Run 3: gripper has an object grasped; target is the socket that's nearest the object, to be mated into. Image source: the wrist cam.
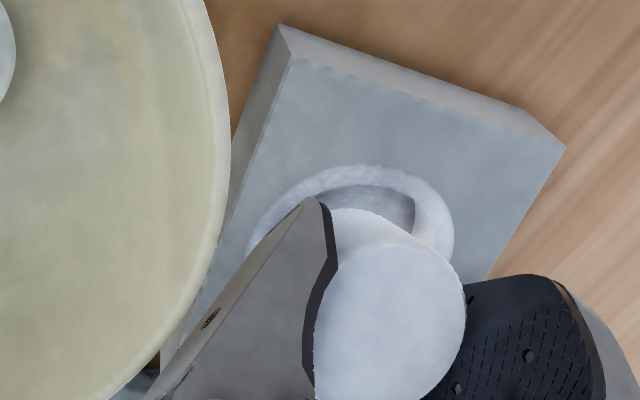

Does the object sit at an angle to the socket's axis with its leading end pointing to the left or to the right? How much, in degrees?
left, 12.0°
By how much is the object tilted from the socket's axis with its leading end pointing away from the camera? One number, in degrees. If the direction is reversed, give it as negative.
14.2
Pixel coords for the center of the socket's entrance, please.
x=351, y=258
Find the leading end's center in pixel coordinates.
x=340, y=288
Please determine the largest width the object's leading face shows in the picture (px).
166 px
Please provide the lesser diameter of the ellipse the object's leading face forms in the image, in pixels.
145 px
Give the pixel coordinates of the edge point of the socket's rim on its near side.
x=326, y=189
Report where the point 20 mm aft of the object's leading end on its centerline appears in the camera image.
x=376, y=325
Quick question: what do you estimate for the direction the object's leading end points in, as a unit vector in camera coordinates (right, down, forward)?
[-0.31, -0.23, 0.92]
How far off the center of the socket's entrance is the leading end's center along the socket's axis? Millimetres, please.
9 mm
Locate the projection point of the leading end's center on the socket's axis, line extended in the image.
x=361, y=283
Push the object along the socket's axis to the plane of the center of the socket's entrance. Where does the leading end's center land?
x=332, y=263
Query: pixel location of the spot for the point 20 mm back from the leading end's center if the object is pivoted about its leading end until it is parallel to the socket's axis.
x=363, y=352
